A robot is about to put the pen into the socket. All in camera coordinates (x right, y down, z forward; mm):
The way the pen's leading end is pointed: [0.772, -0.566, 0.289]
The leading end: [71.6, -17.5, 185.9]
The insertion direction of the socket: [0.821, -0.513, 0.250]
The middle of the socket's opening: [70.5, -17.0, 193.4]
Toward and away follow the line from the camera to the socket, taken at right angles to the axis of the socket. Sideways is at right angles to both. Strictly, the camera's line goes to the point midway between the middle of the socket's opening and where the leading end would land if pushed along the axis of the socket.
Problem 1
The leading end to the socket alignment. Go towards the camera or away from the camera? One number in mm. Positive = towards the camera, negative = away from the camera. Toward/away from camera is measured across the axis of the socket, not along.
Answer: -7.5

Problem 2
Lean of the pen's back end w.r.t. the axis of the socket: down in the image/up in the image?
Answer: down

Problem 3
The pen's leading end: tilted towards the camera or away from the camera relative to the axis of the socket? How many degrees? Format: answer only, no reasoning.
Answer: 2 degrees away
